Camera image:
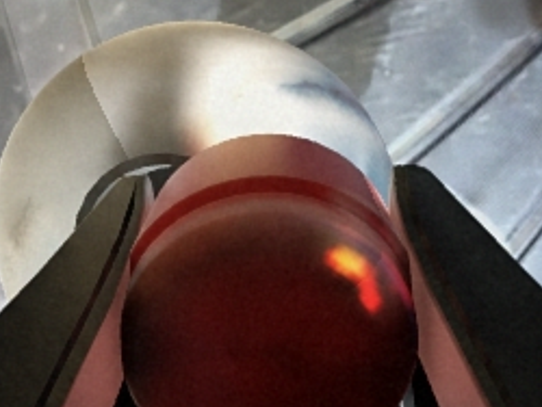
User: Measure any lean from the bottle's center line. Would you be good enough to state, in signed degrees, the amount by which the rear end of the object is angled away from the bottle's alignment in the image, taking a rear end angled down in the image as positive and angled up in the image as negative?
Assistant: +14°
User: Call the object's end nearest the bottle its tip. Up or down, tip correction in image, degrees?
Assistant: Down 14°
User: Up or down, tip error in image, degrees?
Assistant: Up 14°
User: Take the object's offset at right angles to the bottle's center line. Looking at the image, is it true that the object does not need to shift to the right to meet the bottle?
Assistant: Yes
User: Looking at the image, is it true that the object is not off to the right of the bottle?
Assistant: No
